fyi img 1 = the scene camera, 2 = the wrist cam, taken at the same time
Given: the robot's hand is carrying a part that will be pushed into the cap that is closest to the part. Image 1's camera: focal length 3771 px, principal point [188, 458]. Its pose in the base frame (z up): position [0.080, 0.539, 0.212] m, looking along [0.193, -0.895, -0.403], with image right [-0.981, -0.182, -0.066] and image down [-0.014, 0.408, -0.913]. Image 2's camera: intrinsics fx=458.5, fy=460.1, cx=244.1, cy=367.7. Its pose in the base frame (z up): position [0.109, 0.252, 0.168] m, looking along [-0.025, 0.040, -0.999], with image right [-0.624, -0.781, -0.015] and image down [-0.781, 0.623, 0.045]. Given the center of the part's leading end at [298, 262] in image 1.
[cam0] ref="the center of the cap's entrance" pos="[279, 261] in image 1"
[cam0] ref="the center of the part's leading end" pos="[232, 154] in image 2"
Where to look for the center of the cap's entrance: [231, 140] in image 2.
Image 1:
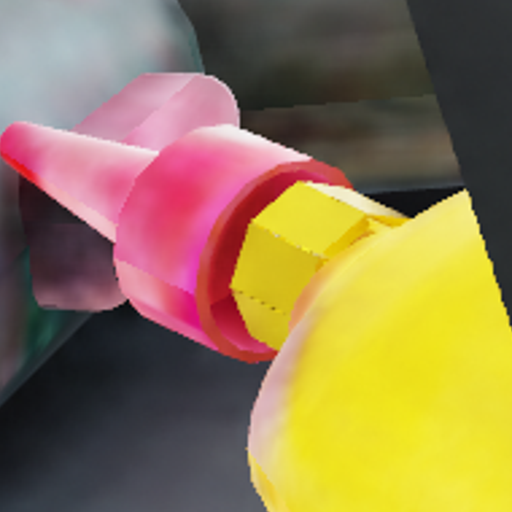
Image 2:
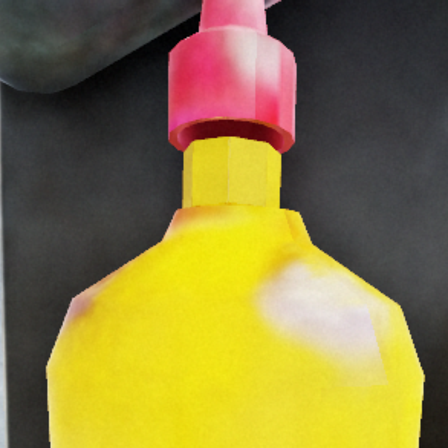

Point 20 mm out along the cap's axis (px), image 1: [432, 336]
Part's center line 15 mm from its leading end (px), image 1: [414, 318]
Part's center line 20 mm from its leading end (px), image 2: [229, 283]
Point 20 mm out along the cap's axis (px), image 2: [226, 269]
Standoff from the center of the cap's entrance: 2.2 mm
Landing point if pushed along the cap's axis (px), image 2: [232, 139]
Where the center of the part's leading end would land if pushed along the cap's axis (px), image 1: [282, 254]
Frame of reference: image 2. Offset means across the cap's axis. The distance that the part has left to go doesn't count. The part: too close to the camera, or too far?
Too close
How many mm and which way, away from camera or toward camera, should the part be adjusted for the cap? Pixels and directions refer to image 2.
0.6 mm away from the camera.
